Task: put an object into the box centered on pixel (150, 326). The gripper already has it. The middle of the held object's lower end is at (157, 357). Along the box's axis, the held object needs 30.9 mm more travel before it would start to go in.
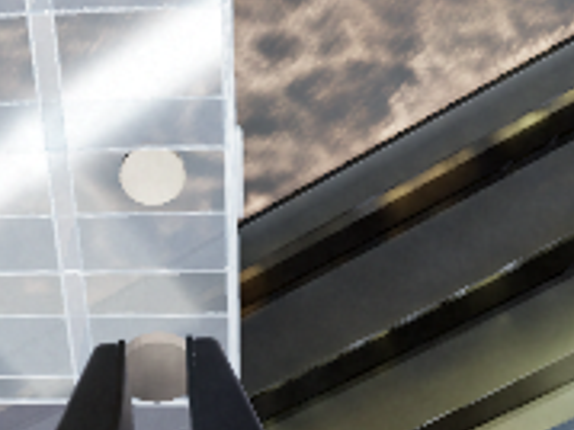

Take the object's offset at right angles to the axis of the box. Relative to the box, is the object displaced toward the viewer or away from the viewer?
Toward the viewer

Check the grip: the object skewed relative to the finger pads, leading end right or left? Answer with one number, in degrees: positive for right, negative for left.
-1

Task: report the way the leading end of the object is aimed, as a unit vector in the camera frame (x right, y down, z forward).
[0.00, -0.59, 0.81]

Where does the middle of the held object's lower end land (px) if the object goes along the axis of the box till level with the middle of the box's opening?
(167, 245)

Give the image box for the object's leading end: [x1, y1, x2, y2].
[118, 326, 196, 387]

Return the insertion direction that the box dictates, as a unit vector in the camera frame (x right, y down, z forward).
[0.09, -0.59, 0.80]

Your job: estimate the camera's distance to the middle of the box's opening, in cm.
19.0 cm

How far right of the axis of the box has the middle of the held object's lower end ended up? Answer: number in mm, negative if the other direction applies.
2

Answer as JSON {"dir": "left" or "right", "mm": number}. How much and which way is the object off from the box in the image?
{"dir": "right", "mm": 2}

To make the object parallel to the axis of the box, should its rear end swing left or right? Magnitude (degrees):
left, 5°
